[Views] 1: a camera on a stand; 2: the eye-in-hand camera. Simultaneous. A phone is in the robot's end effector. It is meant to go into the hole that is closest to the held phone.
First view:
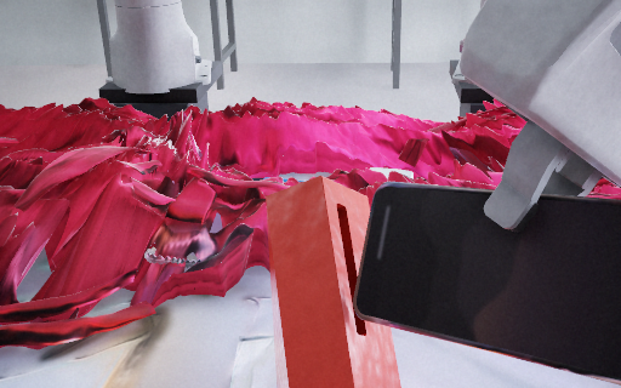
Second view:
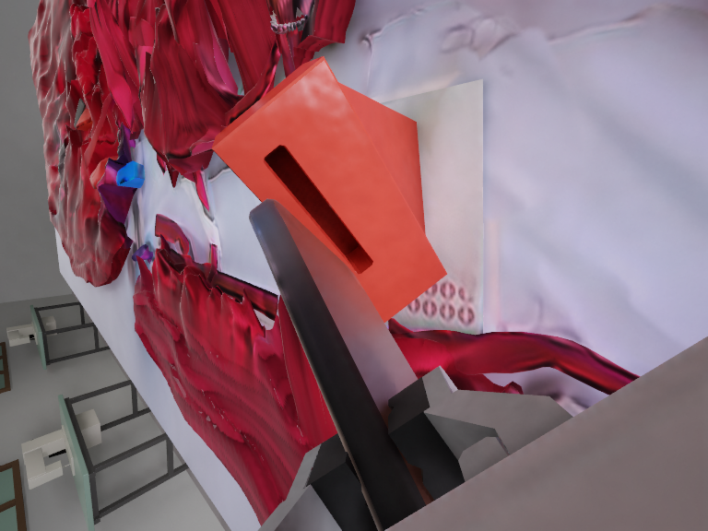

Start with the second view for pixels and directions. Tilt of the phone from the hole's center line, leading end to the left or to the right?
left

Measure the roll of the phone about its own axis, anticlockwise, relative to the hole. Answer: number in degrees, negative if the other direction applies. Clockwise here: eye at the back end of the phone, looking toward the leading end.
1

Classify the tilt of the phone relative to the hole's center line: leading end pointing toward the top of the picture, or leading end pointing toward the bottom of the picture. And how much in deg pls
22 degrees up

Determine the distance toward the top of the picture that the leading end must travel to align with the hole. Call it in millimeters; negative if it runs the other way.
3.3

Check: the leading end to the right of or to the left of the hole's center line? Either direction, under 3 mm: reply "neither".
left

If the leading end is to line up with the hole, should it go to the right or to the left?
right
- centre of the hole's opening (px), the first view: [351, 267]
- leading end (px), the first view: [366, 249]
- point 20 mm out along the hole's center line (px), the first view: [380, 259]
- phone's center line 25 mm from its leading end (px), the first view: [403, 255]
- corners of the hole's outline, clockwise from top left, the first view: [335, 202], [345, 206], [367, 336], [357, 334]
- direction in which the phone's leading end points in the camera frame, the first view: [-0.77, -0.09, 0.64]
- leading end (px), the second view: [309, 243]
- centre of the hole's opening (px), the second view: [326, 219]
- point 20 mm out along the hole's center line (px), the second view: [337, 234]
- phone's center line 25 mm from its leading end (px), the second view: [332, 286]
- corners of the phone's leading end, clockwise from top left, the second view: [250, 211], [272, 194], [347, 265], [332, 275]
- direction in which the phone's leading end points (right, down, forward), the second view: [-0.46, -0.73, 0.51]
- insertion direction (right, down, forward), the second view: [-0.33, -0.47, 0.82]
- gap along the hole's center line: 18.3 mm
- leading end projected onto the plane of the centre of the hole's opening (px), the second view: [301, 228]
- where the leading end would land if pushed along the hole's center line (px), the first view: [339, 257]

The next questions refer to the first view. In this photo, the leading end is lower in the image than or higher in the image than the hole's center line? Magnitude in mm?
7.8 mm higher

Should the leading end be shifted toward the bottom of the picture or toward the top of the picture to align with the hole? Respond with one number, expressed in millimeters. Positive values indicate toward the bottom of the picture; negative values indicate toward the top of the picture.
7.8
